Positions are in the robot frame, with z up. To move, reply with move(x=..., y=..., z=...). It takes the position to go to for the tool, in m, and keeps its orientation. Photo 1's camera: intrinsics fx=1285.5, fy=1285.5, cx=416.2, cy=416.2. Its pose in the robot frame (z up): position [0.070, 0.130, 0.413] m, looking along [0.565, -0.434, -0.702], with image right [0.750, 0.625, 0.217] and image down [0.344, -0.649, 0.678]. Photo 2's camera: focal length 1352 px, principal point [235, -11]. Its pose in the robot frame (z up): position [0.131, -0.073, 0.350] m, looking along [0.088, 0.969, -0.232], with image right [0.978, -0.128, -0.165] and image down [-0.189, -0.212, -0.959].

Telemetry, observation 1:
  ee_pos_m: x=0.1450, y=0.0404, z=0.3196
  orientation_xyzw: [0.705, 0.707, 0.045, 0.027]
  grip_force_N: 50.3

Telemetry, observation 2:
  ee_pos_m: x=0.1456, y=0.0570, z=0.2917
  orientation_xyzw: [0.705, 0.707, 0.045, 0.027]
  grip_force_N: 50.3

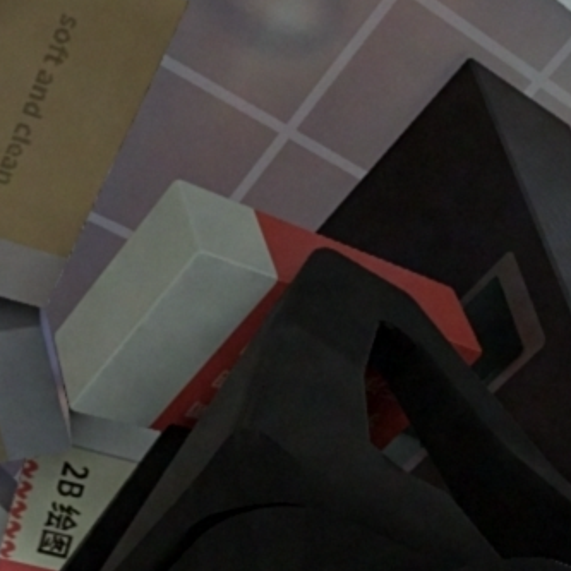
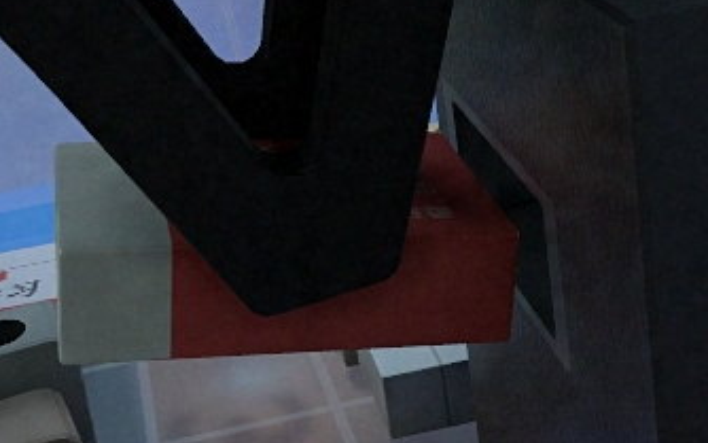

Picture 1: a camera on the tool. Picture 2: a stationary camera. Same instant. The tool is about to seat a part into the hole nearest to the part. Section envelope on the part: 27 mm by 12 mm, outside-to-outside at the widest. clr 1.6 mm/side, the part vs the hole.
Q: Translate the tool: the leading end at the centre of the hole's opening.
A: move(x=0.1492, y=0.0594, z=0.2920)
